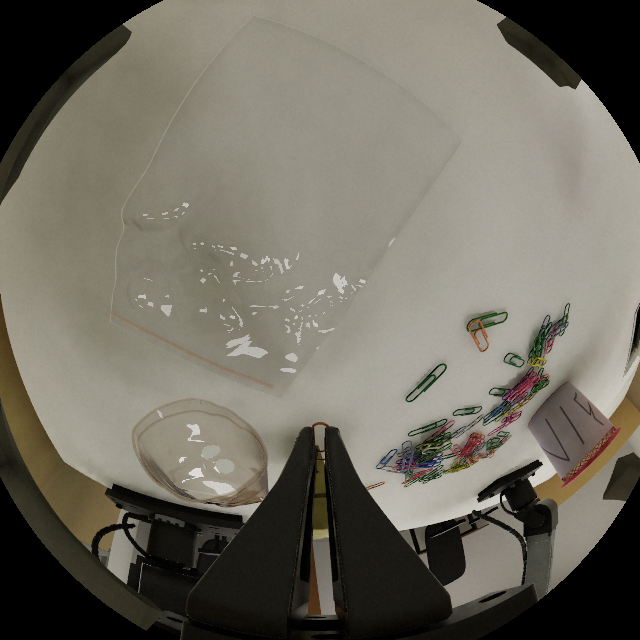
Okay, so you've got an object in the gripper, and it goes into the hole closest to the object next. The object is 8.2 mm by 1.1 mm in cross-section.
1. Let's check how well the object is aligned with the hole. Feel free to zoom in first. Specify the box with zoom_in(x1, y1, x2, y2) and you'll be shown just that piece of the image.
zoom_in(280, 420, 390, 530)
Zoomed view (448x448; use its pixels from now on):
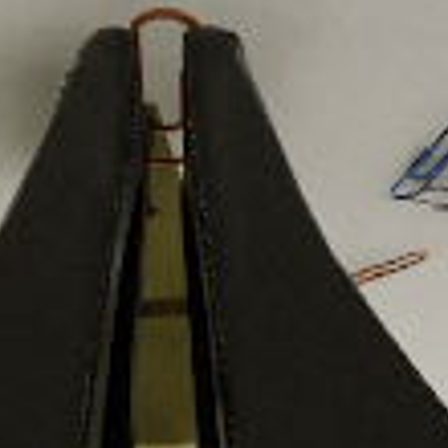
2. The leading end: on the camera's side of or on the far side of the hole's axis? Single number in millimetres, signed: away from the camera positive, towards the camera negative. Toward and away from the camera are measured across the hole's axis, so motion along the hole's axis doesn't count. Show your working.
Leading end at (164, 164), hole at (153, 308)
Gap along the axis ≈ 33.6 mm
Pushed straight in, it lands at (137, 270)
Its miss has a component of 32.9 px away from the camera
Scale that way ≈ 6.17 px/mm
Offset = 32.9 / 6.17 = 5.3 mm
Final answer: 5.3
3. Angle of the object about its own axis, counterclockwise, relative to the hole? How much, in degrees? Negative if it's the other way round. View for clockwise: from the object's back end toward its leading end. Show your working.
Across its leading end, its midline runs from (137, 163) to (190, 165)
Matched to the hole, that would run from (137, 167) to (190, 162)
So it's rolled about 10° clockwise
Final answer: -10
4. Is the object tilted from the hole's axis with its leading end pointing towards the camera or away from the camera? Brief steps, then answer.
Leading end at (164, 164)
30 mm back along its center line: (159, 18)
If it were straight, that would be at (199, 15)
The difference has a component of 10.7 px towards the camera
At about 8.24 px/mm, that's 10.7 / 8.24 = 1.3 mm
Its back end leans asin(1.3 / 30) = 2° that way, so its leading end points away from the camera
Final answer: Away
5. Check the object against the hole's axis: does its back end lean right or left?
Left
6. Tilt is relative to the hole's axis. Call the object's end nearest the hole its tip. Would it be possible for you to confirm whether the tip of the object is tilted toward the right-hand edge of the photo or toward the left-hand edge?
It is tilted toward the right-hand edge.
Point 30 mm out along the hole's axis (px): (179, 222)
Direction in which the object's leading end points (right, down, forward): [0.01, 0.87, 0.49]
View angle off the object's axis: 28°
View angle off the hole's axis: 21°
